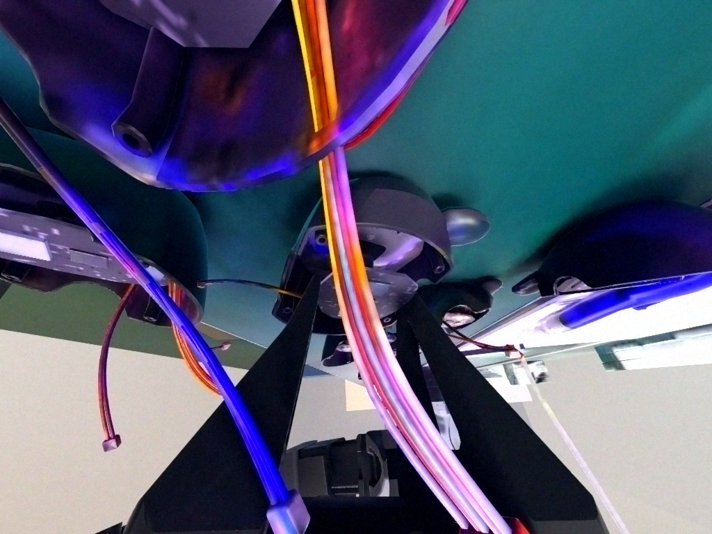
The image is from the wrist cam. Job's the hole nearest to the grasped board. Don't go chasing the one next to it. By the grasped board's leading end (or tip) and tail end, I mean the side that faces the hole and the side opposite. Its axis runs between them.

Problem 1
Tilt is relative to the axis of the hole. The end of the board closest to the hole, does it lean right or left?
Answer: It leans right.
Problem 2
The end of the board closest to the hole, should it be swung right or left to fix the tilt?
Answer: It should be swung left.
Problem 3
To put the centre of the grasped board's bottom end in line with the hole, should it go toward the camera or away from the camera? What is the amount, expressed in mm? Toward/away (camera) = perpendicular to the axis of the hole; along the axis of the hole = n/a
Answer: 0.1 mm away
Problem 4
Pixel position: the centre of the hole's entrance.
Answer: (362, 253)
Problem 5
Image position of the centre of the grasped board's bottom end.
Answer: (362, 258)
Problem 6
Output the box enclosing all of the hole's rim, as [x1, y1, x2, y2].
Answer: [336, 237, 389, 265]
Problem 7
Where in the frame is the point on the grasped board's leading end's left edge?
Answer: (351, 258)
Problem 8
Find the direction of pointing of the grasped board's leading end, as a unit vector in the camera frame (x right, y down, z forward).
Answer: [0.06, -0.87, 0.49]
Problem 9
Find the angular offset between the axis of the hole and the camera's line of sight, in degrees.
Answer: 57
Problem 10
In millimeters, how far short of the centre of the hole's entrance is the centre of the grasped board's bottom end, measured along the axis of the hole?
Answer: 3.2 mm
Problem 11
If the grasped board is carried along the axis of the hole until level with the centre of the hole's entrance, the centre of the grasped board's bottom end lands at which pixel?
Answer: (362, 253)
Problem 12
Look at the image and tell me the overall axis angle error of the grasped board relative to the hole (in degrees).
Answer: 7
